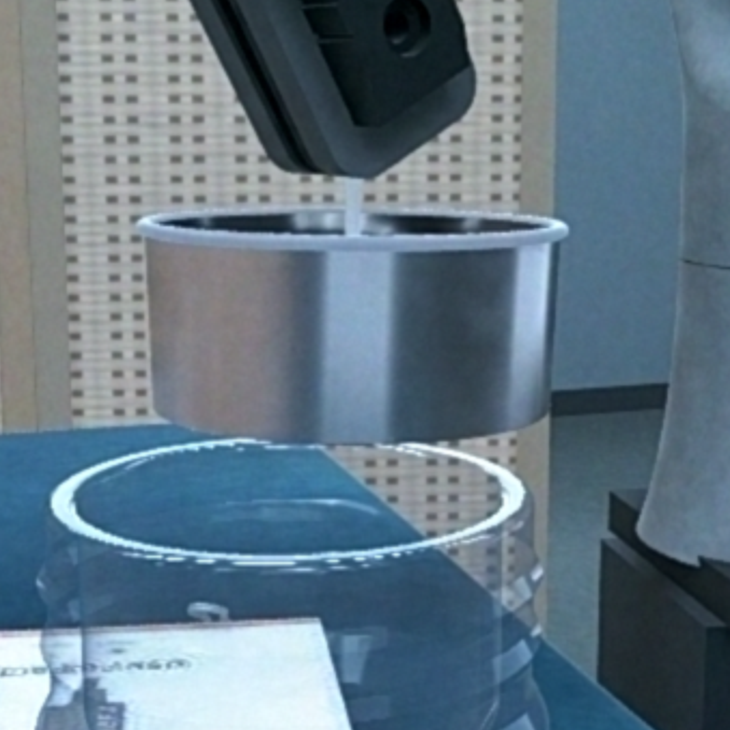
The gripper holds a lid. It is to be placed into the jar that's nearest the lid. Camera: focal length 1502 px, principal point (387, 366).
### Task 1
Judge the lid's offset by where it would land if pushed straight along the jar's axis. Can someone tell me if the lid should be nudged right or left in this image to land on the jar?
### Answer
It should be nudged left.

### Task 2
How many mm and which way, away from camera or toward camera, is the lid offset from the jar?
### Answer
7.8 mm toward the camera.
